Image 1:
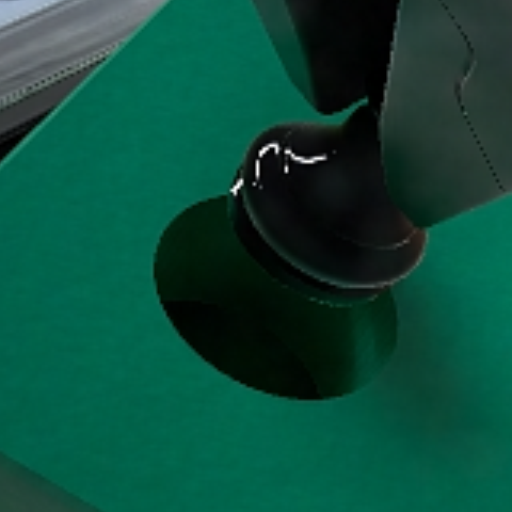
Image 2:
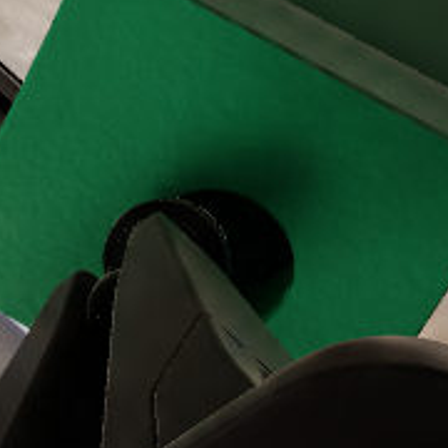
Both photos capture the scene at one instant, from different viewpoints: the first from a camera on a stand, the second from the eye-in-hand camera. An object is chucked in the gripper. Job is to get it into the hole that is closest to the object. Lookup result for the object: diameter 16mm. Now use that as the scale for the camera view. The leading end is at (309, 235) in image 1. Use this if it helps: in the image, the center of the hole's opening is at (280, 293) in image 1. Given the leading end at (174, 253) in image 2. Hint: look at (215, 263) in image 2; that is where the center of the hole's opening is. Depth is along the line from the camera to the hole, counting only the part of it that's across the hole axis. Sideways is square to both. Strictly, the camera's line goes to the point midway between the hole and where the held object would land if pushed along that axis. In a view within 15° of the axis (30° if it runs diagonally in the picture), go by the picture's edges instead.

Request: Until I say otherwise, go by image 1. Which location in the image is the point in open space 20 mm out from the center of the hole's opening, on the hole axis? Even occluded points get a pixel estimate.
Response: (390, 131)
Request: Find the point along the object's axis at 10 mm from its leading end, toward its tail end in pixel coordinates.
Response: (375, 155)
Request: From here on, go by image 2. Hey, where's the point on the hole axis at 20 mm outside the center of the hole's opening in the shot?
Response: (188, 337)
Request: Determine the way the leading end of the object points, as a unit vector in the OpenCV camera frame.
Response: [0.28, -0.11, 0.95]
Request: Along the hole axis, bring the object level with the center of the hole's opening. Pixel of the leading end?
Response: (176, 247)
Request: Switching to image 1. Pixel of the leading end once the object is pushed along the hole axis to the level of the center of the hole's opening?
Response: (299, 250)
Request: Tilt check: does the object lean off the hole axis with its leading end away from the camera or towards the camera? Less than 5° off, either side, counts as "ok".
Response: towards
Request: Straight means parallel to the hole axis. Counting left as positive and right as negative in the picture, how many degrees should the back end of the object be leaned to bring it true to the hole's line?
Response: 4°
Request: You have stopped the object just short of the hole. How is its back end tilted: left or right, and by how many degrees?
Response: Right, 4°
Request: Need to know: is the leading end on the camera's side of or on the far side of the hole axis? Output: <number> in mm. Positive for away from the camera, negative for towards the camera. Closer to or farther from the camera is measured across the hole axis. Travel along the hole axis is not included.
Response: +5.2
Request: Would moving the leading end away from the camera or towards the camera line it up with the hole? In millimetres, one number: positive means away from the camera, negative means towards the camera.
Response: -5.2
